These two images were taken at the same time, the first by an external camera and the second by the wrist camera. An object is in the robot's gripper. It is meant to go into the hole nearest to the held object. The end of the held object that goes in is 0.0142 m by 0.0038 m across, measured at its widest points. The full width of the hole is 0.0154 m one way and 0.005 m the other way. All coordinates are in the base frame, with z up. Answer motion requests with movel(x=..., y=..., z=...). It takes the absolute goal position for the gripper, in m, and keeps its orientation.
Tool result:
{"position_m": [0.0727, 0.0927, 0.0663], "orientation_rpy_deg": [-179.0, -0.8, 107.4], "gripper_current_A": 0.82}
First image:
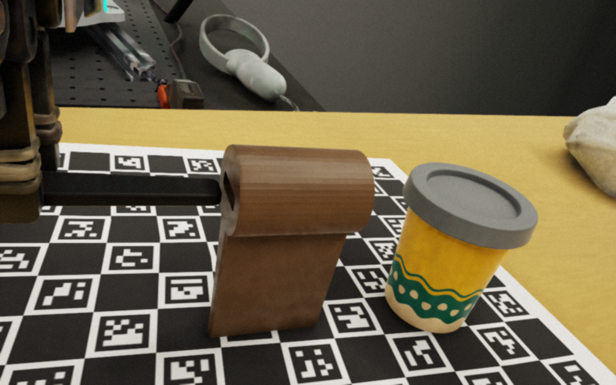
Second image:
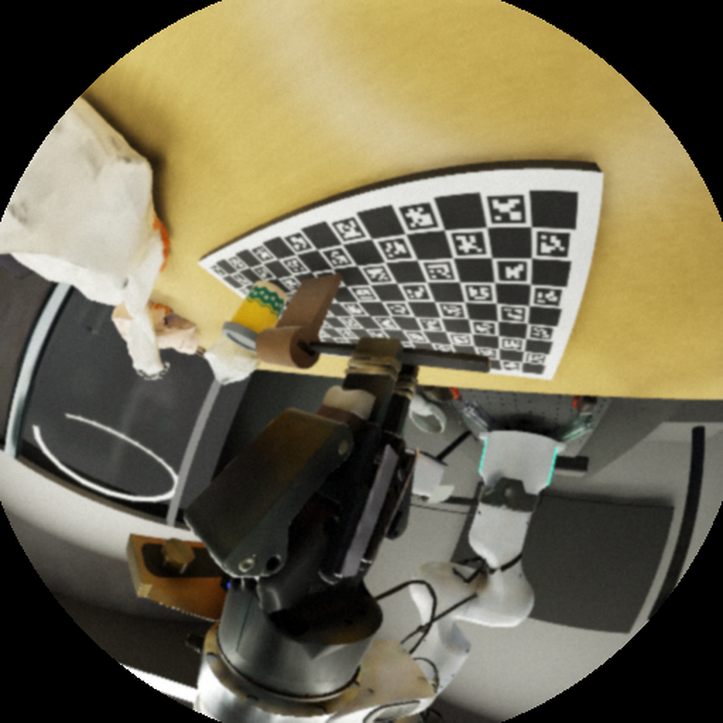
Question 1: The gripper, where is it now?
[0.0727, 0.0927, 0.0663]
